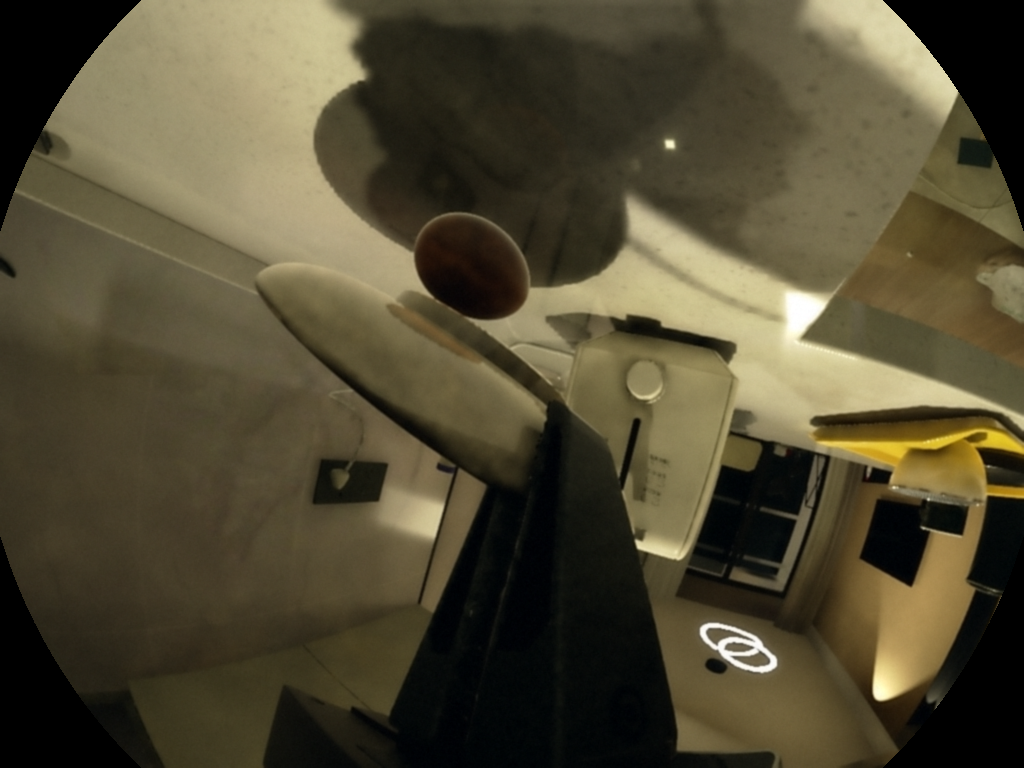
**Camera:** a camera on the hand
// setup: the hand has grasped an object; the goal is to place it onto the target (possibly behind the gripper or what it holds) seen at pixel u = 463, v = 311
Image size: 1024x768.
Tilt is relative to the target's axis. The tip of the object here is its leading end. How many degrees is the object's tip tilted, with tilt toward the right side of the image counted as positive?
19°
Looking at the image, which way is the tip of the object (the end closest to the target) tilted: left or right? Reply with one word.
right
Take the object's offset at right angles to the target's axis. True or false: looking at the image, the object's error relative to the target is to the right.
True
